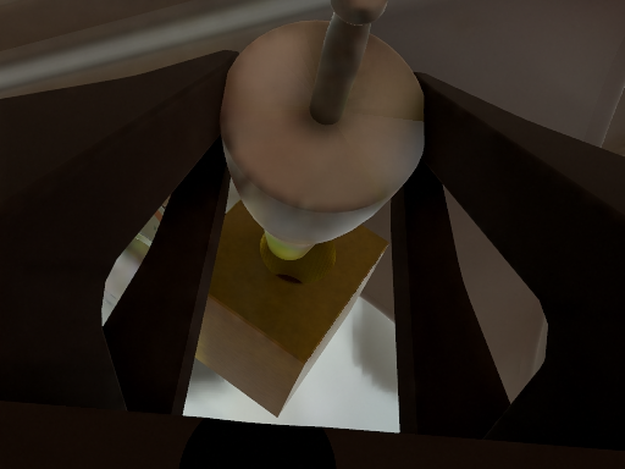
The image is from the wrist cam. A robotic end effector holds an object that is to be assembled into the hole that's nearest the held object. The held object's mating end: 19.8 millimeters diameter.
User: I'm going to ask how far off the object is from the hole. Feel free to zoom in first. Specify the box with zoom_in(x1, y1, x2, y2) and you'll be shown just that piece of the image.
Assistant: zoom_in(110, 0, 500, 390)
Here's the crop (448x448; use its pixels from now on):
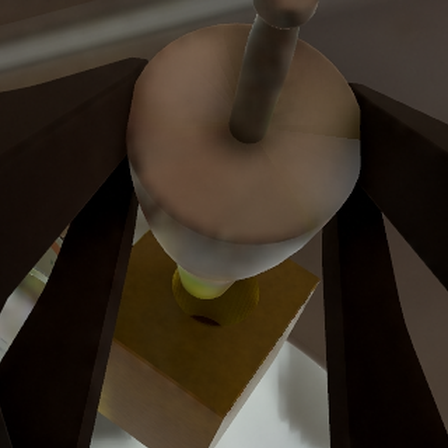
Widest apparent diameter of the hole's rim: 88 px
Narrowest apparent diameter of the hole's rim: 73 px
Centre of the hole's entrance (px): (216,287)
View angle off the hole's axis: 33 degrees
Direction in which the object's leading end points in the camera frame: [-0.11, 0.26, 0.96]
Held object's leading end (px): (205,274)
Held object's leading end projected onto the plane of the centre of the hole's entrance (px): (202,284)
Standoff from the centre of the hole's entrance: 4.5 mm
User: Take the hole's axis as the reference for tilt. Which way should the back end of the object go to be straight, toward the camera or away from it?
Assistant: Away from the camera, by 19°.
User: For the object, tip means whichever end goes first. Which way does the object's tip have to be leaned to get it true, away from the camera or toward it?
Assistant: Toward
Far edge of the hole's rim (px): (226,252)
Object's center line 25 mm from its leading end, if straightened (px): (225,205)
